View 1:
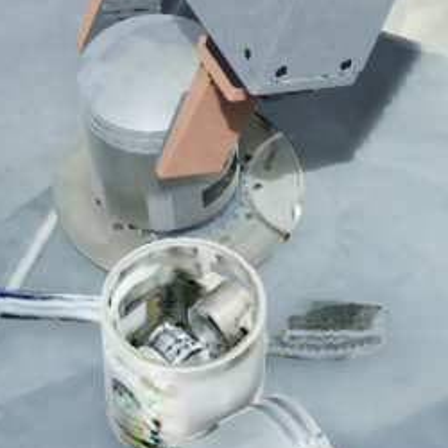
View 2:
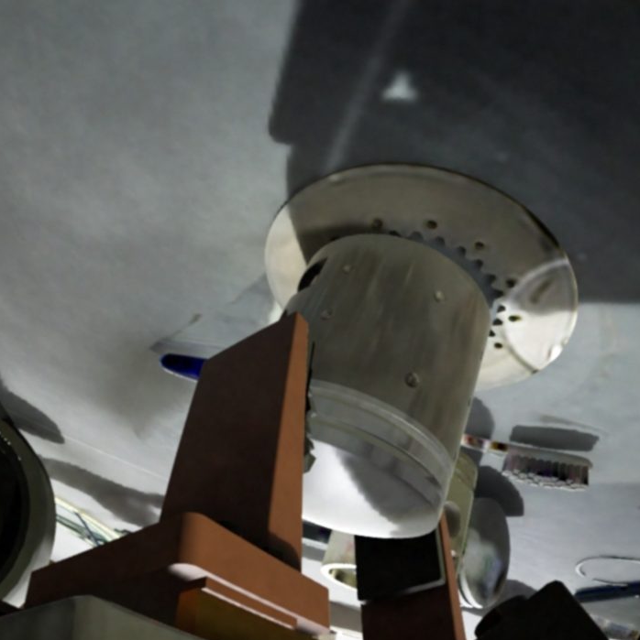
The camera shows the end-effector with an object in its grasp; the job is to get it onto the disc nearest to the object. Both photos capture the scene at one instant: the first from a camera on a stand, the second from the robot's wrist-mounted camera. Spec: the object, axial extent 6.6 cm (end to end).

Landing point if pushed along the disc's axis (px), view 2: (399, 293)
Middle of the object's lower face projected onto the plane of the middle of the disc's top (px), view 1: (165, 181)
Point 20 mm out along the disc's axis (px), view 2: (401, 351)

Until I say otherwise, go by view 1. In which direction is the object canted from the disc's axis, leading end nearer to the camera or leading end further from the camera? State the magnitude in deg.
Further, 1 degree
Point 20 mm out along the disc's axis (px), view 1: (177, 153)
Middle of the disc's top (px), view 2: (415, 300)

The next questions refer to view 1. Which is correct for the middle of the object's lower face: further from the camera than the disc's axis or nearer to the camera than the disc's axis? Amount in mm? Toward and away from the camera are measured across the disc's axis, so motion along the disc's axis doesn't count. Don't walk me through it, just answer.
Further, 2 mm
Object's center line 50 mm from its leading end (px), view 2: (338, 455)
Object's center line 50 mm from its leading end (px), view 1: (155, 88)
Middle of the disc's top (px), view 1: (177, 186)
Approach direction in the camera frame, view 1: [0.06, 0.67, 0.74]
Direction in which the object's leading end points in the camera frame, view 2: [0.30, -0.85, 0.42]
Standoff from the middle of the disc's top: 6 mm
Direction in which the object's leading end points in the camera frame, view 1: [0.12, 0.66, 0.74]
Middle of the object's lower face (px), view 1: (165, 171)

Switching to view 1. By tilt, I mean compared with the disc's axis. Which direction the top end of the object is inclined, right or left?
It is inclined to the left.

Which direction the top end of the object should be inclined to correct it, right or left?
It should be inclined to the right.
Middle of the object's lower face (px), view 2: (395, 307)

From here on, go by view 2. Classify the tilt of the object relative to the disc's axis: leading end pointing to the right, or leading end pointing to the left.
Right

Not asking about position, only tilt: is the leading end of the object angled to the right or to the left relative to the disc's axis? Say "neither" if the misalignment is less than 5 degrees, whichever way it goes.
neither

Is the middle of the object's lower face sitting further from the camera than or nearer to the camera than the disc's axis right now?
Nearer

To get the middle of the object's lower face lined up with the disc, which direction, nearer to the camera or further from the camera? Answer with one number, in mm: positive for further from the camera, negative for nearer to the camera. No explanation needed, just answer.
1
